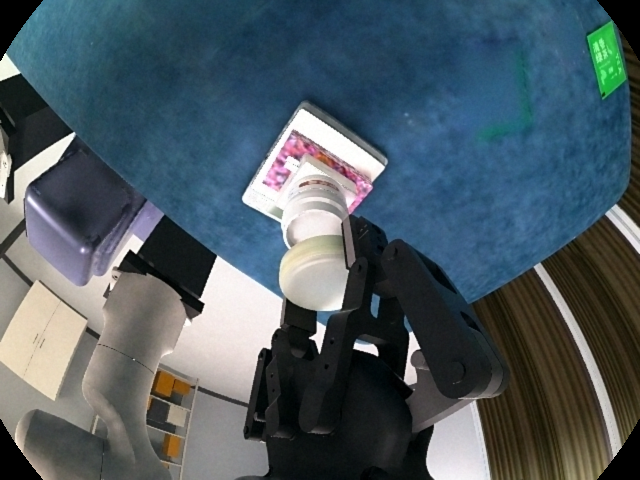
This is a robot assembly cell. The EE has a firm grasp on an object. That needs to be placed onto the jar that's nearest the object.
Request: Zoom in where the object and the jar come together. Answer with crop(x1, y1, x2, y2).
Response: crop(270, 210, 430, 370)
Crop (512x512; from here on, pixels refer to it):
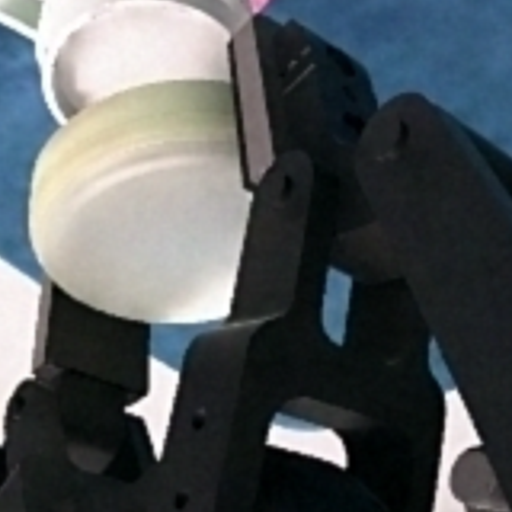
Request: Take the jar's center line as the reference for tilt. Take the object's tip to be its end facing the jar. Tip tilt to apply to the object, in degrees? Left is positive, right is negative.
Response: -3°
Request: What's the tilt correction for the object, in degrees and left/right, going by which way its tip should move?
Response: 3° right
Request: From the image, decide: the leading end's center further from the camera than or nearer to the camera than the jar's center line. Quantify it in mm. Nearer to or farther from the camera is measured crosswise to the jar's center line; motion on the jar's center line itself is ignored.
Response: 0.5 mm further
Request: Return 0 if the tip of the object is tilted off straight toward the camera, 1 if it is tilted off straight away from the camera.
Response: 0
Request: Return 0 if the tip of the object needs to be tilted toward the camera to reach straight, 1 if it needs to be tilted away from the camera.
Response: 1
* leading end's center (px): x=182, y=190
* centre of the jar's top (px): x=145, y=85
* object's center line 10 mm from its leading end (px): x=186, y=233
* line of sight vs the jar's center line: 39 deg
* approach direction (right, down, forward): [0.00, -0.65, 0.76]
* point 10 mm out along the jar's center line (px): x=145, y=117
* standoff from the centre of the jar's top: 29.6 mm
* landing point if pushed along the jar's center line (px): x=179, y=87
